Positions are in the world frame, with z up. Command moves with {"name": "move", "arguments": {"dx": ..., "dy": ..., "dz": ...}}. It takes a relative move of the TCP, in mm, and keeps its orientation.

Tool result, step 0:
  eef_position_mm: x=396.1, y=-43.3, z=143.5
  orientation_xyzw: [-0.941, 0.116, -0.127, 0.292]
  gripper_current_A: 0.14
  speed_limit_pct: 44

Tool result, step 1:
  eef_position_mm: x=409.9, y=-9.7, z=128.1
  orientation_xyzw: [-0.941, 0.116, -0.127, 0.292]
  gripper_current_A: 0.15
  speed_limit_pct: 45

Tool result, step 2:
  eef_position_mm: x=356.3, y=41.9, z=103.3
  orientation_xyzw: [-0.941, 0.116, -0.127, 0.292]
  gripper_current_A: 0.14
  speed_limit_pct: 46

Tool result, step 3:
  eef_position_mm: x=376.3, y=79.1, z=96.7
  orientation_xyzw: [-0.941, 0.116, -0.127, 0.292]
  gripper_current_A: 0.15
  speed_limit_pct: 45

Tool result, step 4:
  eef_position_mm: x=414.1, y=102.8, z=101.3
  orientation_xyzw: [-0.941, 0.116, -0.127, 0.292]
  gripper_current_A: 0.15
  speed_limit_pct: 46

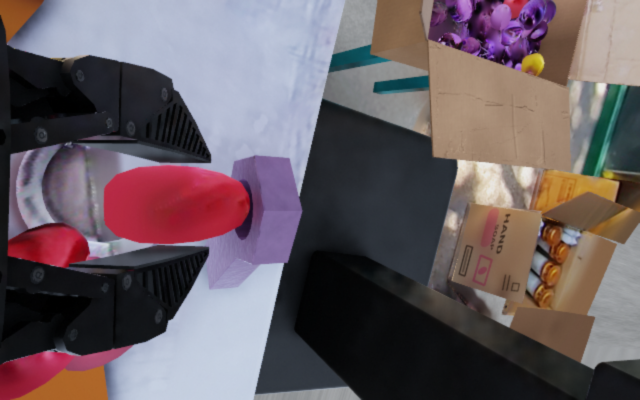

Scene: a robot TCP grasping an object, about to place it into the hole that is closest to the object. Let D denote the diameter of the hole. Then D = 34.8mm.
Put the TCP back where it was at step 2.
{"name": "move", "arguments": {"dx": -57.8, "dy": -60.9, "dz": 2.0}}
